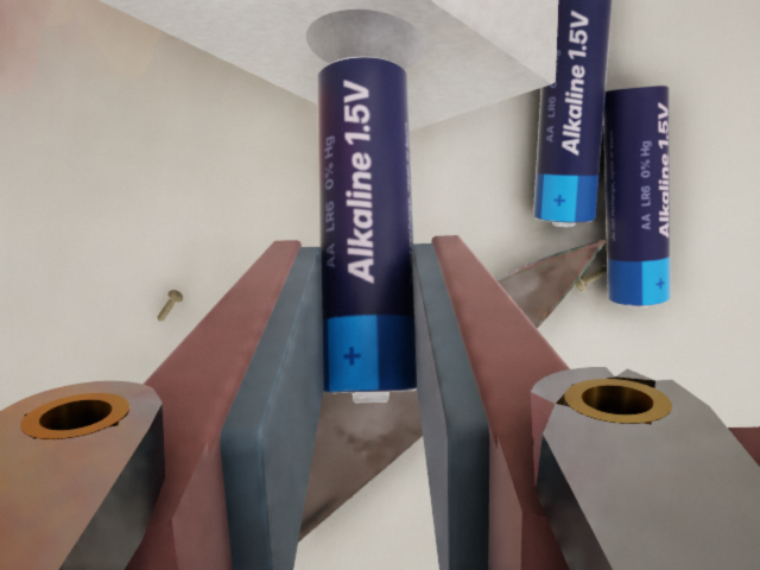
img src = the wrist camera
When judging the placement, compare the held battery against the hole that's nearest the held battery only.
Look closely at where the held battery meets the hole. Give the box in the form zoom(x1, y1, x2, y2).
zoom(120, 0, 590, 470)
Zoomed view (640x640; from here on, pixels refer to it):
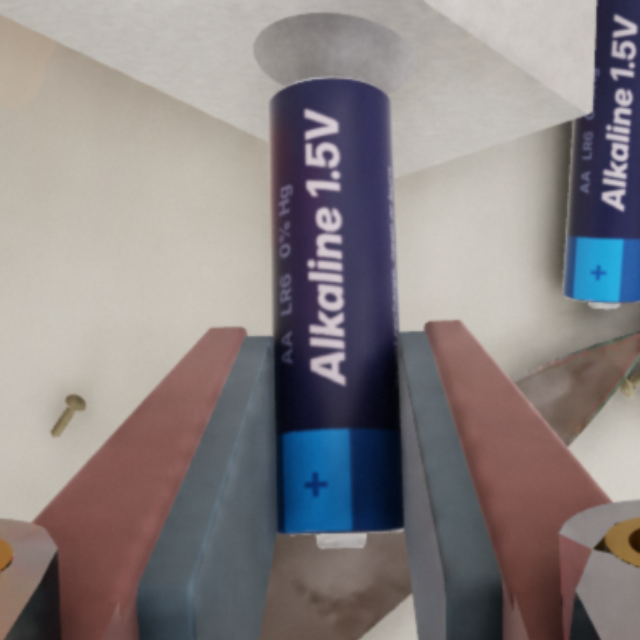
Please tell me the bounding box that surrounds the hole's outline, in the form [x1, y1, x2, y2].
[253, 12, 417, 100]
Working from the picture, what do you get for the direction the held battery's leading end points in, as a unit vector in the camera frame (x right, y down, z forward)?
[-0.03, -0.99, 0.14]
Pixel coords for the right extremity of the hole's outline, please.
(416, 69)
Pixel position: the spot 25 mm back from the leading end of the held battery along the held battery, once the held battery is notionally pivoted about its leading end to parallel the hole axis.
(309, 312)
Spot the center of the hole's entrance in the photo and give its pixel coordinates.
(335, 59)
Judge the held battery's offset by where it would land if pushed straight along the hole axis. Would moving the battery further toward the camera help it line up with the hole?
Yes
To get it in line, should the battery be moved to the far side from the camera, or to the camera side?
To the camera side, 1.7 mm.
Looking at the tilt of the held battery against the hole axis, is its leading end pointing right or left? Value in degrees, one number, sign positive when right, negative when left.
-6.7
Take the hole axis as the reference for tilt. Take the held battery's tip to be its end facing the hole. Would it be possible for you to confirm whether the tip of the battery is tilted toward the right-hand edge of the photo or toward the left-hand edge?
It is tilted toward the left-hand edge.
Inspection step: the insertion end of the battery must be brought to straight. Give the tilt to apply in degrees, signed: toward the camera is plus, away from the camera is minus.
-3.3°
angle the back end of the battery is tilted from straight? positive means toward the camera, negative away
-3.3°
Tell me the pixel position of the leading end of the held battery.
(329, 102)
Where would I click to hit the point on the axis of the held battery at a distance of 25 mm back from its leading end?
(335, 316)
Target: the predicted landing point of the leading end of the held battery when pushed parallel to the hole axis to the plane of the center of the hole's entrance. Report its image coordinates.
(332, 67)
